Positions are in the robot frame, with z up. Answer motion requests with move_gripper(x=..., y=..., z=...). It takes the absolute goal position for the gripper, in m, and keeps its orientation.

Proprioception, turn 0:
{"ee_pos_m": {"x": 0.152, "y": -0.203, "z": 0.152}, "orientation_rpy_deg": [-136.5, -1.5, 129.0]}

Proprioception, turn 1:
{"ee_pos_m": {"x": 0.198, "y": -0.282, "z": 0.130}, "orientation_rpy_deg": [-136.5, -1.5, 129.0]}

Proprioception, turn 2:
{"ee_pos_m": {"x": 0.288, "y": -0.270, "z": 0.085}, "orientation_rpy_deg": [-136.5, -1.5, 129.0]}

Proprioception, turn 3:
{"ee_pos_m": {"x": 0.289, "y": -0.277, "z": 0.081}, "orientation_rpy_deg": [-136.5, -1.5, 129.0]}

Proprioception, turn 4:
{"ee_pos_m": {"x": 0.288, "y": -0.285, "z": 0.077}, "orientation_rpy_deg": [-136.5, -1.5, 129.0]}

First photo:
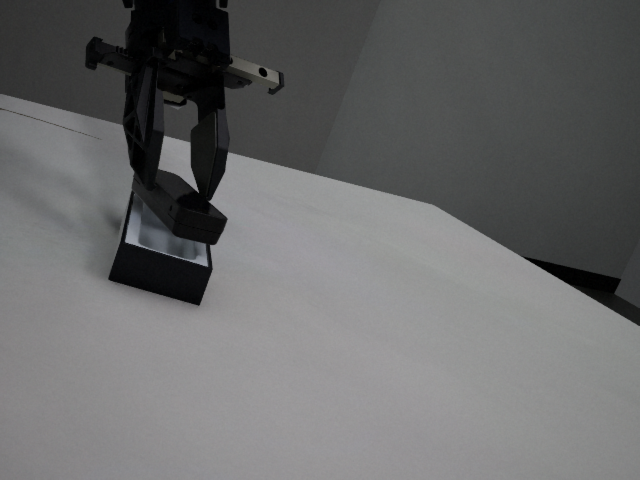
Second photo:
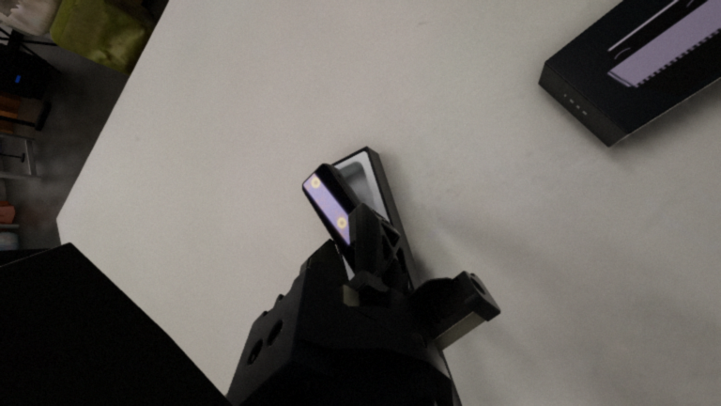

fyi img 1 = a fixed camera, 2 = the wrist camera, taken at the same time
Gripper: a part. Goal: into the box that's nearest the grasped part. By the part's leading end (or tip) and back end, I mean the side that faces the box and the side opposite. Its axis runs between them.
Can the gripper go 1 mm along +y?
move_gripper(x=0.288, y=-0.284, z=0.077)
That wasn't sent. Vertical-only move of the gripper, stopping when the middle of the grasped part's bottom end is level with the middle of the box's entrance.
move_gripper(x=0.288, y=-0.285, z=0.072)
